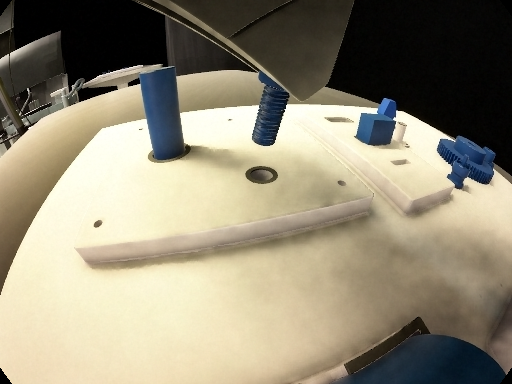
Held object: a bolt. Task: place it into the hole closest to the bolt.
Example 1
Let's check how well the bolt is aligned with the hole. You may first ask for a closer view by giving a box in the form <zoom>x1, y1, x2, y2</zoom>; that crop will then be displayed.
<zoom>200, 50, 370, 220</zoom>
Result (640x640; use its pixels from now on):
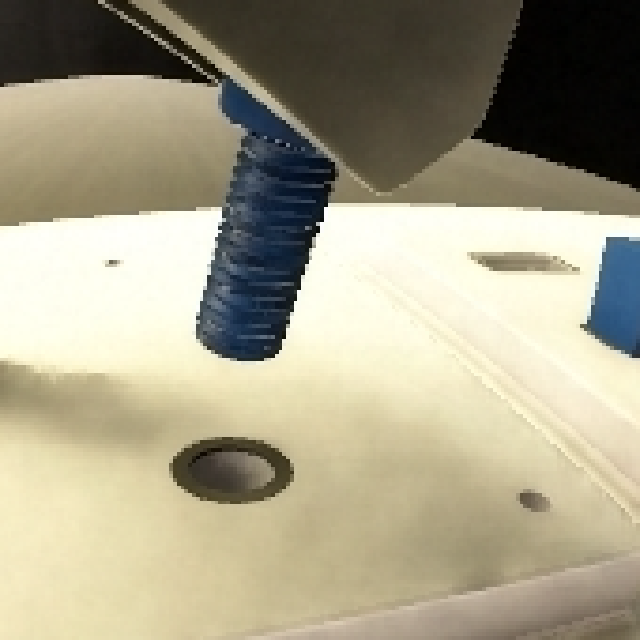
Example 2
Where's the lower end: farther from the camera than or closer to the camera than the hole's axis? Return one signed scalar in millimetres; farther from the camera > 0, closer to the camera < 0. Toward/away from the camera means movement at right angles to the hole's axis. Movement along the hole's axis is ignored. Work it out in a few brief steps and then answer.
Lower end at [237, 337], hole at [232, 468]
Gap along the axis ≈ 15.8 mm
Pushed straight in, it lands at [232, 483]
Its miss has a component of 15.2 px closer to the camera
Scale that way ≈ 5.42 px/mm
Offset = 15.2 / 5.42 = 2.8 mm
So: -2.8
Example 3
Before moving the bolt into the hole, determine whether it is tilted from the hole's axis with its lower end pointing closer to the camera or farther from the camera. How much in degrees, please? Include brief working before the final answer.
If it were straight, the bolt would be seen about 67° from end-on
It's seen about 59° from end-on
Its top leans 67 - 59 = 8° closer to the camera, so its lower end points farther from the camera
So: 8 degrees farther
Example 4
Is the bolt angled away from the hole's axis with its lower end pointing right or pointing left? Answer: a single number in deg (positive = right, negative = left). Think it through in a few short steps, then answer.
Lower end at [237, 337]
10 mm back along its center line: [265, 239]
If it were straight, that would be at [241, 230]
The difference has a component of 24.0 px right
At about 12.0 px/mm, that's 24.0 / 12.0 = 2.0 mm
Its top leans asin(2.0 / 10) = 12° that way, so its lower end points left
So: -12
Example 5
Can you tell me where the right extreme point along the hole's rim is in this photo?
[275, 469]
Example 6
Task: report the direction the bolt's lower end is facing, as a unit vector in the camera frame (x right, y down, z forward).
[-0.21, 0.67, 0.71]
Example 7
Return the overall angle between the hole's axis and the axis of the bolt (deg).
14
